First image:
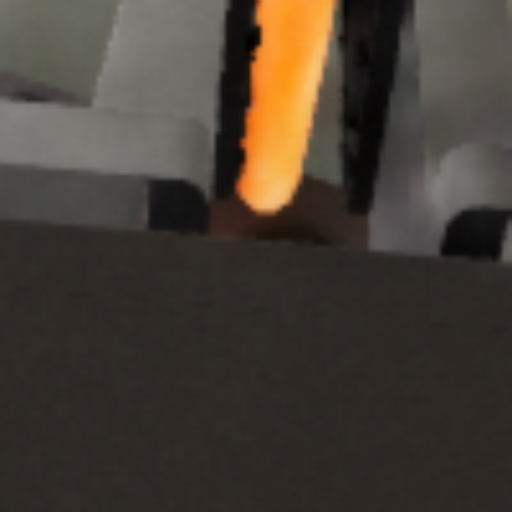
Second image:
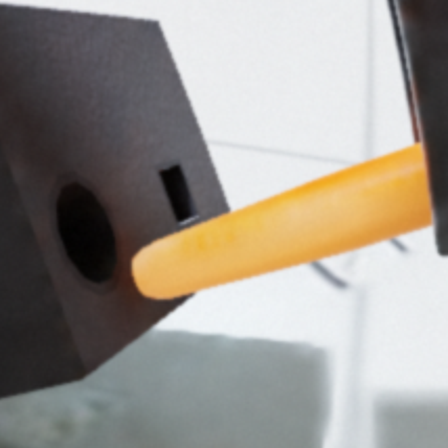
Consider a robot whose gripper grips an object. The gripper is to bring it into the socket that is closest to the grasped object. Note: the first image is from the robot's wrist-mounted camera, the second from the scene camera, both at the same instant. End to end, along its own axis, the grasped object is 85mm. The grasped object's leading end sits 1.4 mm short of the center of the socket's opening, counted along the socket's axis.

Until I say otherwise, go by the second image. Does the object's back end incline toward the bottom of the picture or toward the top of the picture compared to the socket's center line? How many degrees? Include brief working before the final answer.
Leading end at [141, 276]
30 mm back along its center line: [384, 197]
If it were straight, that would be at [382, 199]
The difference has a component of 0.5 px toward the top of the picture
At about 9.38 px/mm, that's 0.5 / 9.38 = 0.1 mm
Its back end leans asin(0.1 / 30) = 0° that way
So: 0°
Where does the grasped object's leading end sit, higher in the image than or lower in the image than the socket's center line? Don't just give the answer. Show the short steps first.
Leading end at [141, 276], socket at [87, 232]
Gap along the axis ≈ 1.4 mm
Pushed straight in, it lands at [131, 279]
Its miss has a component of 58.3 px toward the bottom of the picture
Scale that way ≈ 8.58 px/mm
Offset = 58.3 / 8.58 = 6.8 mm
So: lower
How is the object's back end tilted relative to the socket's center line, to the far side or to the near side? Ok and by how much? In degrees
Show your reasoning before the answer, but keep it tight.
Leading end at [141, 276]
30 mm back along its center line: [384, 197]
If it were straight, that would be at [382, 199]
The difference has a component of 3.3 px to the far side
At about 1.44 px/mm, that's 3.3 / 1.44 = 2.3 mm
Its back end leans asin(2.3 / 30) = 4° that way, so its leading end points to the near side
So: far side, 4°
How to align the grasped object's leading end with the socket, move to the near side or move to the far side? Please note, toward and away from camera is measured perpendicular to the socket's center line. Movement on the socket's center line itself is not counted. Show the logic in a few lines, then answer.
The second image: leading end at [141, 276], socket at [87, 232]
The first image: leading end at [264, 195], socket at [295, 267]
Let g be the gap along the axis, d the offset away from the second image's camera, and s the offset downward in the second image
s ≈ 6.8 mm
In the second image it looks 4.3 mm out along the axis: 0.87 g + 0.49 d - 0.02 s = 4.3
In the first image it looks -5.5 mm across the axis (right is positive): -0.99 d + 0.15 s = -5.5
Solving: g = 1.4 mm, d = 6.6 mm
So: near side
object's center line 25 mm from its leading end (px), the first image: [285, 35]
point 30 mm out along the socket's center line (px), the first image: [346, 82]
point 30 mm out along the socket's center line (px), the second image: [337, 143]
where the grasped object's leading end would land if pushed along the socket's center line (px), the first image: [262, 203]
